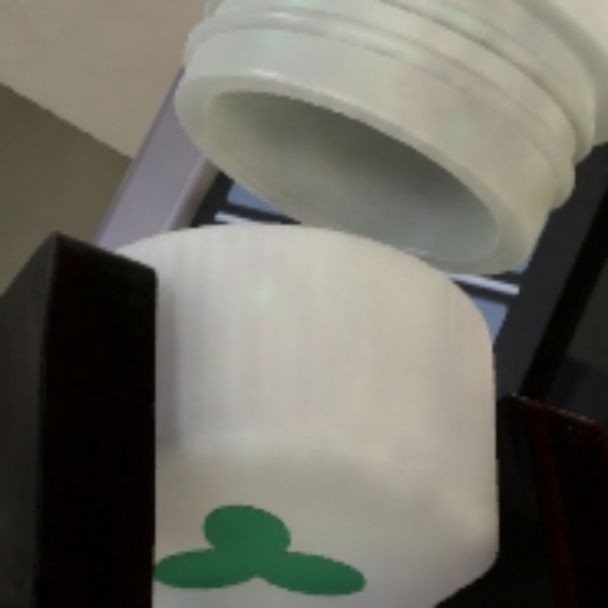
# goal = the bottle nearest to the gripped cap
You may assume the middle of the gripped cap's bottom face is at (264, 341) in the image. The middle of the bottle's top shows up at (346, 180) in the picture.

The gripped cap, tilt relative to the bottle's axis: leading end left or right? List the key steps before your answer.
Leading end at (264, 341)
10 mm back along its center line: (260, 472)
If it were straight, that would be at (202, 472)
The difference has a component of 52.9 px right
At about 15.3 px/mm, that's 52.9 / 15.3 = 3.5 mm
Its rear end leans asin(3.5 / 10) = 20° that way, so its leading end points left
Answer: Left

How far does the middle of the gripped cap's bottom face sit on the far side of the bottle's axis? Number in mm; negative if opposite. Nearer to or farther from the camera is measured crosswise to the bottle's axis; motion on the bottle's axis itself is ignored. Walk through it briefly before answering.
Leading end at (264, 341), bottle at (346, 180)
Gap along the axis ≈ 9.7 mm
Pushed straight on, it lands at (322, 219)
Its miss has a component of 45.4 px away from the camera
Scale that way ≈ 4.84 px/mm
Offset = 45.4 / 4.84 = 9.4 mm
Answer: 9.4

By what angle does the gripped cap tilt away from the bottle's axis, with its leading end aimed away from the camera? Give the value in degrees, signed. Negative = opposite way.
18
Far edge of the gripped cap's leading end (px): (238, 447)
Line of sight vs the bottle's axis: 70 degrees
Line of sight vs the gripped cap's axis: 59 degrees
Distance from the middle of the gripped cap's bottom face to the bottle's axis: 9.4 mm
